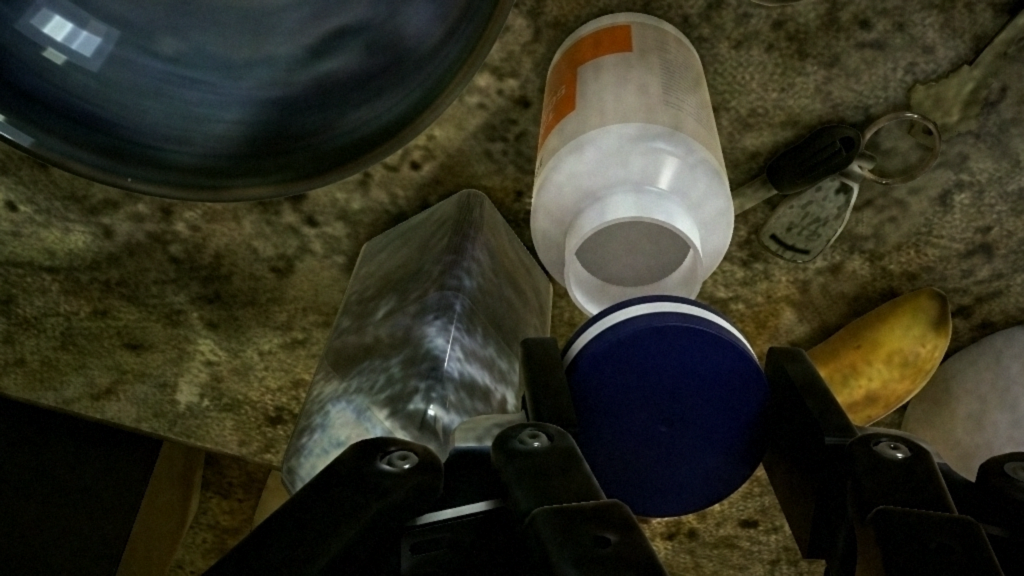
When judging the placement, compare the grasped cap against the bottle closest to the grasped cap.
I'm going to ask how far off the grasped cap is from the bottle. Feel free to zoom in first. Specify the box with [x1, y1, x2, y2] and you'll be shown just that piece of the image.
[430, 126, 880, 576]
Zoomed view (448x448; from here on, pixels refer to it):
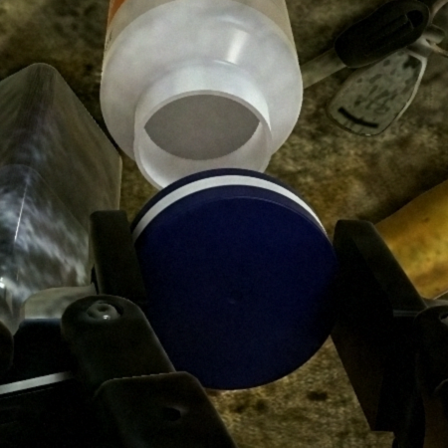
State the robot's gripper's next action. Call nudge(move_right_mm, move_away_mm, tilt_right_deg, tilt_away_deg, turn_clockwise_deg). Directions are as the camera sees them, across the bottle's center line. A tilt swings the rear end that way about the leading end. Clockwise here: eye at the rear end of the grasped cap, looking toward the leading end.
nudge(-2.9, 0.7, -7, 17, 0)
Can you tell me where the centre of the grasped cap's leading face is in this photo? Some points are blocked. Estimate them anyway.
(223, 265)
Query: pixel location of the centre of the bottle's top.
(202, 148)
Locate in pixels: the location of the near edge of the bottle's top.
(198, 89)
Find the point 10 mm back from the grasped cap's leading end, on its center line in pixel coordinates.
(231, 288)
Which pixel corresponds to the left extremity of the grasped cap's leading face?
(119, 274)
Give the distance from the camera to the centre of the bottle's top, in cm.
20.9 cm
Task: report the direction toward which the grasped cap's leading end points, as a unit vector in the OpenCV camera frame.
[0.00, -0.32, 0.95]
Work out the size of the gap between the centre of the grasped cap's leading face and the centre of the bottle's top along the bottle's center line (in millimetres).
40.0 mm
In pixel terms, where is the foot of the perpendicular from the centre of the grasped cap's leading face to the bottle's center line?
(208, 268)
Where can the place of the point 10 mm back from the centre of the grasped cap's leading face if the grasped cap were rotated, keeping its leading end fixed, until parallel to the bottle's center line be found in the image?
(226, 302)
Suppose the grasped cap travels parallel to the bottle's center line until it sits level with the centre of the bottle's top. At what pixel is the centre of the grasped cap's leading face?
(215, 145)
